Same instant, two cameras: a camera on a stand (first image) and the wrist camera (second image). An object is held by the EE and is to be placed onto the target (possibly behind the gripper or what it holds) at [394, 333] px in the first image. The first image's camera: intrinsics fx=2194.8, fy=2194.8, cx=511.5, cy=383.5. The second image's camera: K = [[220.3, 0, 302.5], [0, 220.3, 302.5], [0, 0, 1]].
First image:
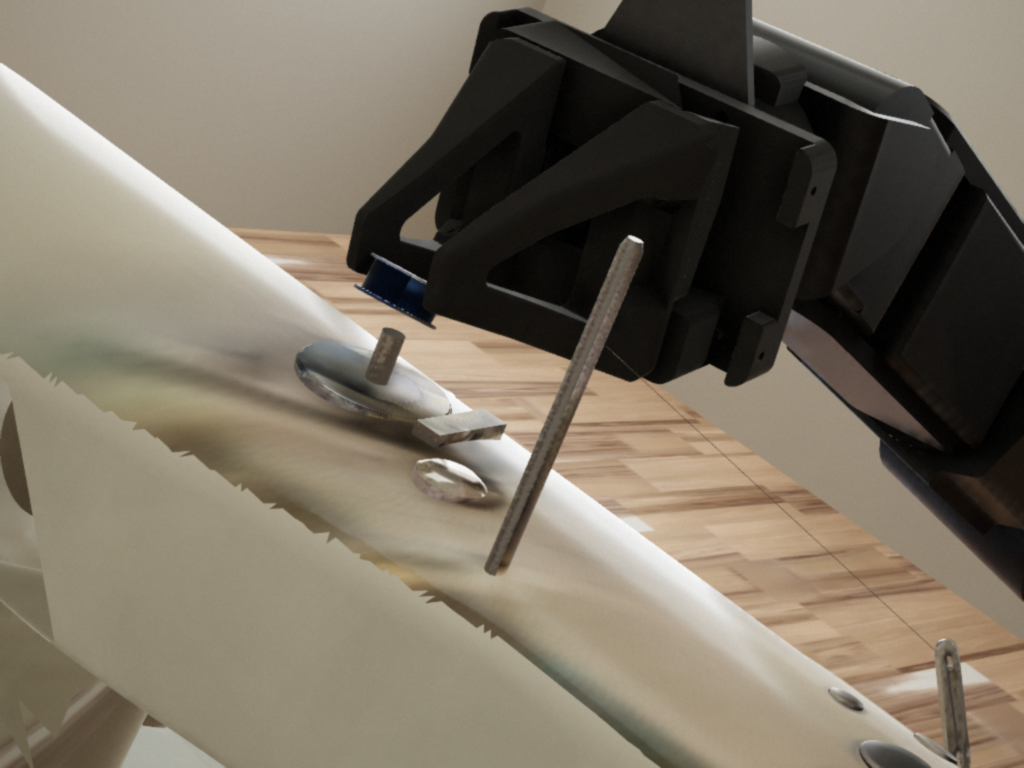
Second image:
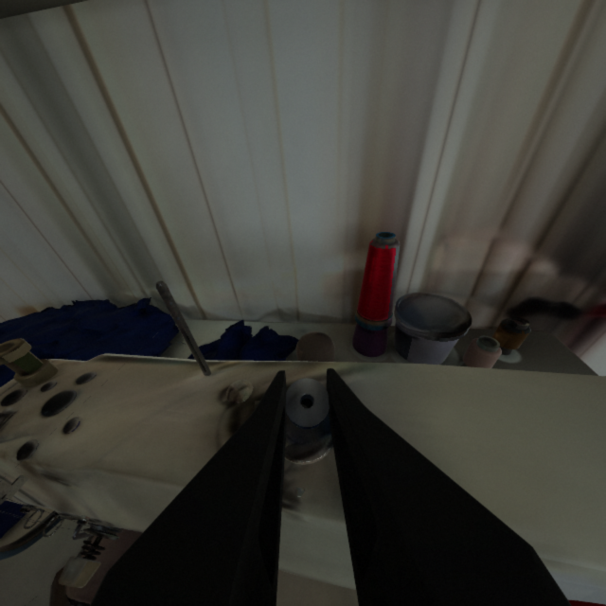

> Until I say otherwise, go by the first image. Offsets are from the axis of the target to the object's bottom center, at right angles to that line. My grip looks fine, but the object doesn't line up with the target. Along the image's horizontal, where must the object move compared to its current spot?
To the right of it.

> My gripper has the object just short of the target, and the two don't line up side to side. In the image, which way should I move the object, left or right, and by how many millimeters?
Right, 2.0 mm

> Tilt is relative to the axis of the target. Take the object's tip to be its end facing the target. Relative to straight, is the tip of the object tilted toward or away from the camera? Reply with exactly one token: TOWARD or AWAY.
TOWARD

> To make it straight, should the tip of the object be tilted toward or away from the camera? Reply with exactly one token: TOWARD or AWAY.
AWAY

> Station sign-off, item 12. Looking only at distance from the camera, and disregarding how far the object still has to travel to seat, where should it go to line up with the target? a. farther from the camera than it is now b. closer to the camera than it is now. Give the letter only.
b

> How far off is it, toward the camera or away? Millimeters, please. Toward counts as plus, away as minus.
-1.7 mm

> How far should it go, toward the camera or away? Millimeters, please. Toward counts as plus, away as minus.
+1.7 mm

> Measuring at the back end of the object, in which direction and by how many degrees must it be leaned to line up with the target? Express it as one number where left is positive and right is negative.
+7°

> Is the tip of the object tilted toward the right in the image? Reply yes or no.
no
